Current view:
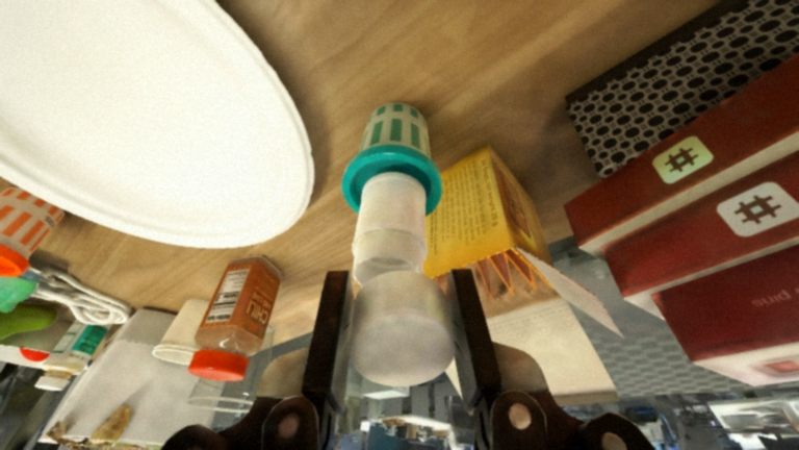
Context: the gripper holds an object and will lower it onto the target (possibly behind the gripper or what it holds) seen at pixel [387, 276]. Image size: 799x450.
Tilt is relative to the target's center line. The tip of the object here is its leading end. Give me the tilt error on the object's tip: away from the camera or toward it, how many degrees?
Away from the camera, 21°

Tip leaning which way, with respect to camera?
Away from the camera.

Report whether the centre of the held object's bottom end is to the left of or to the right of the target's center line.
Right

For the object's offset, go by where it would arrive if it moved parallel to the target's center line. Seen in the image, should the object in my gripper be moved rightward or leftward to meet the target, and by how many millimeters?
Leftward, 5.6 mm

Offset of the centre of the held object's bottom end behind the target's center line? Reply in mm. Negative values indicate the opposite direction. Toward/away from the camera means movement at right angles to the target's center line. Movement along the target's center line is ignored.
-9.7

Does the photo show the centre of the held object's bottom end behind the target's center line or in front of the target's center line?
In front

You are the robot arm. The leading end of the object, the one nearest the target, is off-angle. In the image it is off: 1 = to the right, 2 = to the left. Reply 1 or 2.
2

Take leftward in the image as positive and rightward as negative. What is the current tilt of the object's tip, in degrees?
3°

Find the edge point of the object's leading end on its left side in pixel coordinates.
(354, 306)

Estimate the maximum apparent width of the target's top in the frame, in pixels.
72

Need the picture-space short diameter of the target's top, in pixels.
36

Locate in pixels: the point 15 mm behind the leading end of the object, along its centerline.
(402, 342)

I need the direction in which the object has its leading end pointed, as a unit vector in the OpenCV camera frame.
[-0.02, -0.50, 0.87]

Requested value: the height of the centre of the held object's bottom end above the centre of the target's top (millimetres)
17.5

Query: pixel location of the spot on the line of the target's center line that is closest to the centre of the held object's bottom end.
(384, 317)
